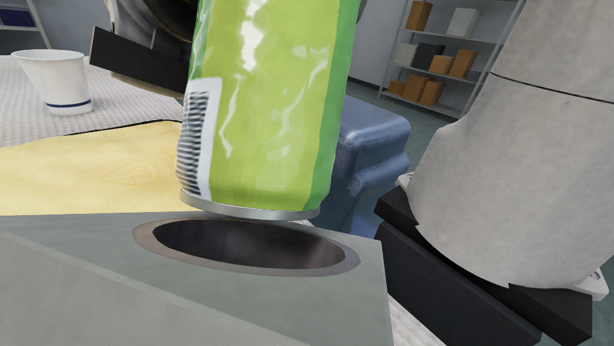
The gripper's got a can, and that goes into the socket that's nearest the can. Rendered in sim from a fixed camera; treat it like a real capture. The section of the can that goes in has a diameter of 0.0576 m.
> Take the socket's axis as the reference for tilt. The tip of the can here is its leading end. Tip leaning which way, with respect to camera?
Away from the camera.

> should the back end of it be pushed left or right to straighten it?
right

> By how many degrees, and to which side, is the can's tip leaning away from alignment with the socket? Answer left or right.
1.8 degrees, right

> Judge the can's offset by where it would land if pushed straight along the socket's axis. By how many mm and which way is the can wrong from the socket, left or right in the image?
3.3 mm left

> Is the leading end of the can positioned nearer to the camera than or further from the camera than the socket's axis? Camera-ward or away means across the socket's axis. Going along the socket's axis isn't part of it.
further

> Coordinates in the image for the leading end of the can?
[253, 202]

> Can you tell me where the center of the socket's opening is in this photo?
[257, 237]

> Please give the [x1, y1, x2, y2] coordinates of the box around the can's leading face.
[179, 190, 319, 221]

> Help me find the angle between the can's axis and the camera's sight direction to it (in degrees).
79.5°

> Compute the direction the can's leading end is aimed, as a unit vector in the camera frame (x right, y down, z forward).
[-0.16, 0.99, 0.03]

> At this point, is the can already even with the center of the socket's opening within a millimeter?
no

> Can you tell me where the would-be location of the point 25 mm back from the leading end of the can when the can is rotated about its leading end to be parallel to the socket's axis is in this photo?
[265, 140]

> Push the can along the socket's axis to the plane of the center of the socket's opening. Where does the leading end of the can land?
[249, 228]
